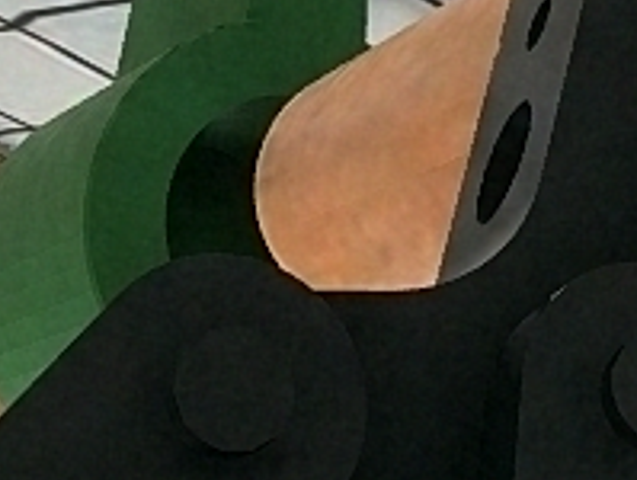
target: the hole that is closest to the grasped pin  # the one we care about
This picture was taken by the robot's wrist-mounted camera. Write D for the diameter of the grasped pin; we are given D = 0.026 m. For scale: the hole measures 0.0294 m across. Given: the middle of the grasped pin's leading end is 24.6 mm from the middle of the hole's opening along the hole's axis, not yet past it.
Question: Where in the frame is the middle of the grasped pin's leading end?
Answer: [370, 189]
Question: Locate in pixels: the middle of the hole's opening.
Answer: [286, 221]
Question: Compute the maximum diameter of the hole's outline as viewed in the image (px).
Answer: 259 px
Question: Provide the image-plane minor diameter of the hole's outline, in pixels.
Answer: 236 px
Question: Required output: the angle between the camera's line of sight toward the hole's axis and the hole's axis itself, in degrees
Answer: 23°
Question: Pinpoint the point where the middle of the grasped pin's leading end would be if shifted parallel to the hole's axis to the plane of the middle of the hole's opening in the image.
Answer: [286, 221]
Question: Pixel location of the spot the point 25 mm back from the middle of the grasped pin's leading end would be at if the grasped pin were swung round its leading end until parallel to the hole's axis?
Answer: [470, 150]
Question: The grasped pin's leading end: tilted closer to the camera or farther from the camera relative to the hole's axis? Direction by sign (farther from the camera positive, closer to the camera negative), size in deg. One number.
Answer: 9
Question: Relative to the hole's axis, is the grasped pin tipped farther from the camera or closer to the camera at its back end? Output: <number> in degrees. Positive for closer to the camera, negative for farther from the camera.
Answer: 9
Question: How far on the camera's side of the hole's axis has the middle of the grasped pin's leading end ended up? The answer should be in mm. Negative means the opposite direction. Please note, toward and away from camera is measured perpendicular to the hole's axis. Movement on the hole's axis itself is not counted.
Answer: 0.1
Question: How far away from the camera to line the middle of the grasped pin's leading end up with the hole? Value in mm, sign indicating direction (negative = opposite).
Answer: 0.1
